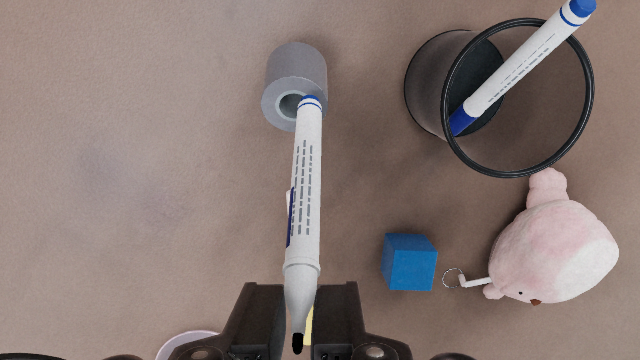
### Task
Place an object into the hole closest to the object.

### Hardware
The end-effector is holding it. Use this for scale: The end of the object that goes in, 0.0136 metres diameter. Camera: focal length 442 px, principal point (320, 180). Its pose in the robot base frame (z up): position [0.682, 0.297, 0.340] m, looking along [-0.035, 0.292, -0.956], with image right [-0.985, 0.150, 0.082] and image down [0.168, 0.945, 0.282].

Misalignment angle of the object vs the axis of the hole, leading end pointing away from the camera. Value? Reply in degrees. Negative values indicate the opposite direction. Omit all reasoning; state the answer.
-3
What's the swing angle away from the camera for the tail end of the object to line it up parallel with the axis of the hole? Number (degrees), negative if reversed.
-3
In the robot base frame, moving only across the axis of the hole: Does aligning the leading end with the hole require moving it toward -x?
No
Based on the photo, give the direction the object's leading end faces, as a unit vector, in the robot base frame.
[-0.16, -0.51, -0.85]
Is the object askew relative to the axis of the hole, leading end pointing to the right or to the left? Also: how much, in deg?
1° right
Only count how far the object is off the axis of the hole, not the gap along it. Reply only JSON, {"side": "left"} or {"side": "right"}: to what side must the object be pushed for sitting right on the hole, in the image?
{"side": "left"}
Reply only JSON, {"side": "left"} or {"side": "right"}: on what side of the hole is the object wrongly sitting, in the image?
{"side": "right"}
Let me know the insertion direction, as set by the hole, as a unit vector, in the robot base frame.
[-0.14, -0.46, -0.88]
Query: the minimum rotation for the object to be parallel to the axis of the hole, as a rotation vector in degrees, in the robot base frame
[3, -2, 0]
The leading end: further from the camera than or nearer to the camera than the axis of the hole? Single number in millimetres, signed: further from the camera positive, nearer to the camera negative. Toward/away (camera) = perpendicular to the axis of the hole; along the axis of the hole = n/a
-11
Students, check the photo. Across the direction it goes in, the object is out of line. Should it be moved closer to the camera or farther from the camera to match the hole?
Farther
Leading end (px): (309, 102)
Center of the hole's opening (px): (294, 106)
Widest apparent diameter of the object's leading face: 20 px
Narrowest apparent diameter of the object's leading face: 16 px
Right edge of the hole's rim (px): (309, 107)
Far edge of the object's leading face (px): (309, 110)
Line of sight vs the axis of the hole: 36°
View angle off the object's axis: 38°
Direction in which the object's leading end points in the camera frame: [0.02, -0.74, 0.67]
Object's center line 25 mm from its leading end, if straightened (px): (309, 130)
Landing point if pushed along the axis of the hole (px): (310, 91)
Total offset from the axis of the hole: 14 mm
